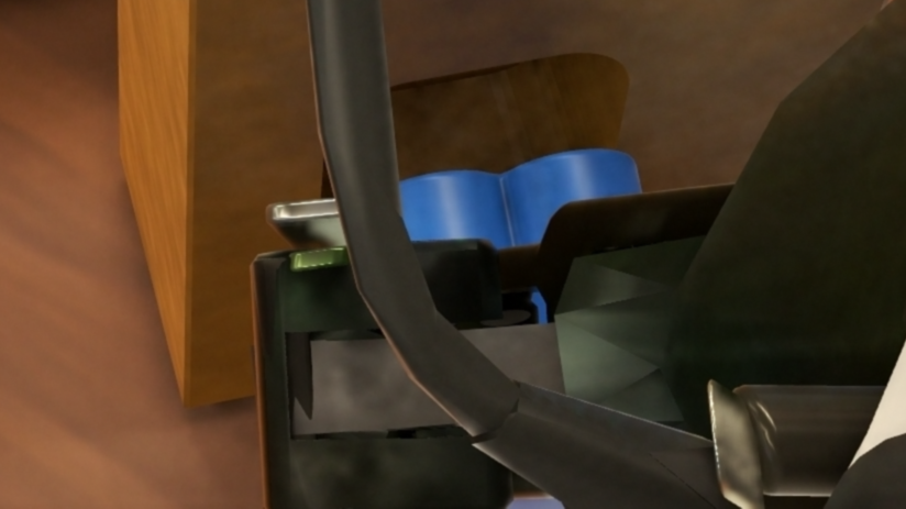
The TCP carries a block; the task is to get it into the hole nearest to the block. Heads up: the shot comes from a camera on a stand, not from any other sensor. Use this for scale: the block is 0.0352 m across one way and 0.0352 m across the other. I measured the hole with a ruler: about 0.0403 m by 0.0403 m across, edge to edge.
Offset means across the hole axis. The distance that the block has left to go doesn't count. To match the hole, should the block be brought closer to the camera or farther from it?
Farther
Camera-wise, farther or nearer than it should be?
Nearer
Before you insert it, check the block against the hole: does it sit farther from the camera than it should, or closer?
Closer
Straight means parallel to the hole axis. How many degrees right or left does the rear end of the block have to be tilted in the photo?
6° right.
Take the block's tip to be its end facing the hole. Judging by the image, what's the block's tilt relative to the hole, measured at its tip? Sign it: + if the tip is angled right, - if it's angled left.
6°
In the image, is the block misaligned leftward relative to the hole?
No
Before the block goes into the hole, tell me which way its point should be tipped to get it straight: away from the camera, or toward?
Away
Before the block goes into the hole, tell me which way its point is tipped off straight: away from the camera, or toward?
Toward
